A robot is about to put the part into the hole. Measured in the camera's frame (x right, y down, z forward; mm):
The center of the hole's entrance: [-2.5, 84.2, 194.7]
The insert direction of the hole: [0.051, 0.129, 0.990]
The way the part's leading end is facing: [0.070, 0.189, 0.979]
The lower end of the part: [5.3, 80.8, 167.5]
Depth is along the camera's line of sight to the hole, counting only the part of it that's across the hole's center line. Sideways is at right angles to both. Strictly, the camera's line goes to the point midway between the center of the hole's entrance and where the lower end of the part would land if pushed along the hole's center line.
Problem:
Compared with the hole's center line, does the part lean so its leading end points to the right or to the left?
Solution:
right

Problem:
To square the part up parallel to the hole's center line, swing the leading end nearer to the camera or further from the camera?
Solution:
nearer

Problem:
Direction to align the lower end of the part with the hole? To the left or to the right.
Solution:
left
